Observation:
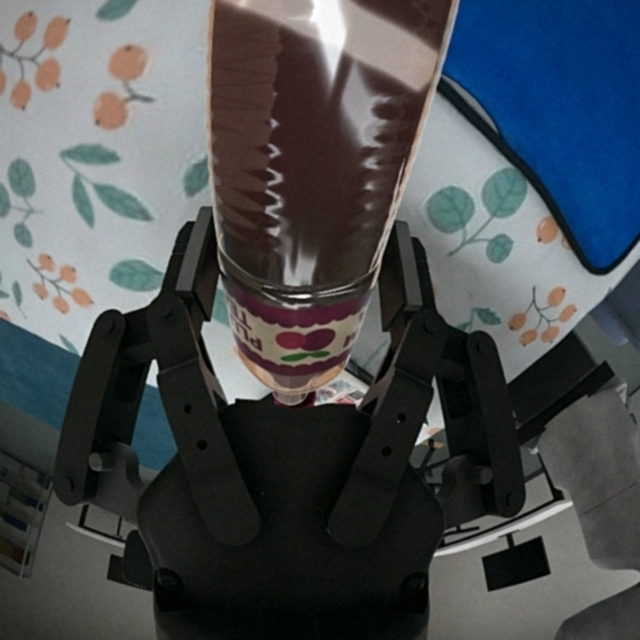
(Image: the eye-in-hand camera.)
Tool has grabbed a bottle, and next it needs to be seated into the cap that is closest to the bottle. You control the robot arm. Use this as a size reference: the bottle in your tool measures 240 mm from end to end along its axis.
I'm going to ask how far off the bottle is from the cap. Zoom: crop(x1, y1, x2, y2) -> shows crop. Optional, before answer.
crop(190, 280, 410, 500)
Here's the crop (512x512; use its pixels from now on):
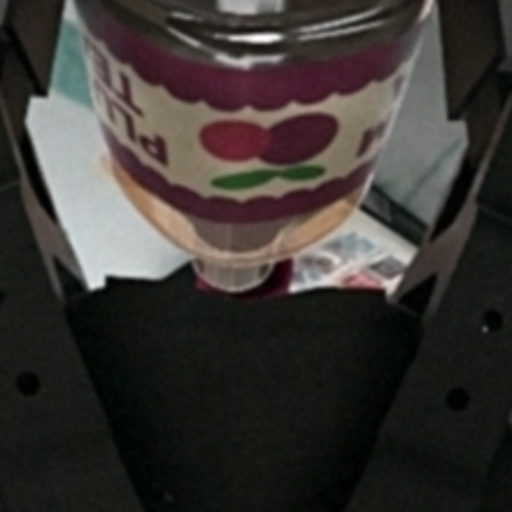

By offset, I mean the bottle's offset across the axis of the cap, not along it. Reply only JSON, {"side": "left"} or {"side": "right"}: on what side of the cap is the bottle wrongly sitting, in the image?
{"side": "left"}

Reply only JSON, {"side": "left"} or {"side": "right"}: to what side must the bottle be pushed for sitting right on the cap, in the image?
{"side": "right"}

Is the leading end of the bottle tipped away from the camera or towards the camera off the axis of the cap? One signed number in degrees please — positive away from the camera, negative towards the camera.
+12

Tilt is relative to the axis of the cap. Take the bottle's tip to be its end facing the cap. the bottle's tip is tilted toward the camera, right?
no

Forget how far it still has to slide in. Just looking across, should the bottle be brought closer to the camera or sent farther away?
farther away

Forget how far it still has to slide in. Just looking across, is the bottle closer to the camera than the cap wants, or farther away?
closer

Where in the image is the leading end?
[233, 252]

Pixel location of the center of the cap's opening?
[245, 264]

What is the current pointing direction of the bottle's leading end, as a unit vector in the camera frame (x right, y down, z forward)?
[-0.11, 0.61, 0.78]

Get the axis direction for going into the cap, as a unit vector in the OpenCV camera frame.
[-0.11, 0.76, 0.64]

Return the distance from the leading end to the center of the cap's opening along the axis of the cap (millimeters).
11 mm

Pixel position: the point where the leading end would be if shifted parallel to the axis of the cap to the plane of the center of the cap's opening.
[231, 272]
